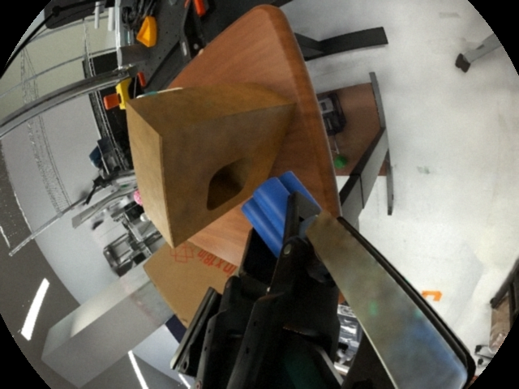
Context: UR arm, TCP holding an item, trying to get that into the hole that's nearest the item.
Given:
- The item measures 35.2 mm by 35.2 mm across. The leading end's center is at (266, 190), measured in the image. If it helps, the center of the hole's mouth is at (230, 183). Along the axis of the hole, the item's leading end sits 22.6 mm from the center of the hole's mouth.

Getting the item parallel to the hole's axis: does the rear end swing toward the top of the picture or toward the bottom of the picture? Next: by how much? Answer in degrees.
Up, 13.0 degrees
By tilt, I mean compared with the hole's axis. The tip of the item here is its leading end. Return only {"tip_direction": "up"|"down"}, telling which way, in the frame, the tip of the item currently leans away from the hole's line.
{"tip_direction": "up"}
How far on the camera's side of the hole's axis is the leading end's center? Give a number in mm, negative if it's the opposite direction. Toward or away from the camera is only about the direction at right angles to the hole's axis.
-1.9
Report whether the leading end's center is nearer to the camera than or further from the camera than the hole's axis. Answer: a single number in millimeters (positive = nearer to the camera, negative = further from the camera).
-1.9
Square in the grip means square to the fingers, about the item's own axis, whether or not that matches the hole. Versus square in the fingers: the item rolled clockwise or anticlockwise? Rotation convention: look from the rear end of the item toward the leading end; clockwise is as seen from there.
Anticlockwise
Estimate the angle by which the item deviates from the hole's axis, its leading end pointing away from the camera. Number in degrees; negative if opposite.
-4.5
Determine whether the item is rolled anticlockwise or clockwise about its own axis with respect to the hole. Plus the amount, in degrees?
Clockwise, 5.4 degrees
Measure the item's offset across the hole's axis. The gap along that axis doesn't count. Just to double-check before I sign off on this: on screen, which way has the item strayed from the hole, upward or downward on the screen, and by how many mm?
Upward, 12.2 mm
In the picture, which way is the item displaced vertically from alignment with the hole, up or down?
Up
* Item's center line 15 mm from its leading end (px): (280, 208)
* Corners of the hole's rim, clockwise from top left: (210, 172), (255, 151), (243, 191), (205, 215)
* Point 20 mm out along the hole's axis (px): (250, 201)
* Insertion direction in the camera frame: [-0.74, -0.61, 0.30]
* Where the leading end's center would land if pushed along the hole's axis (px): (242, 170)
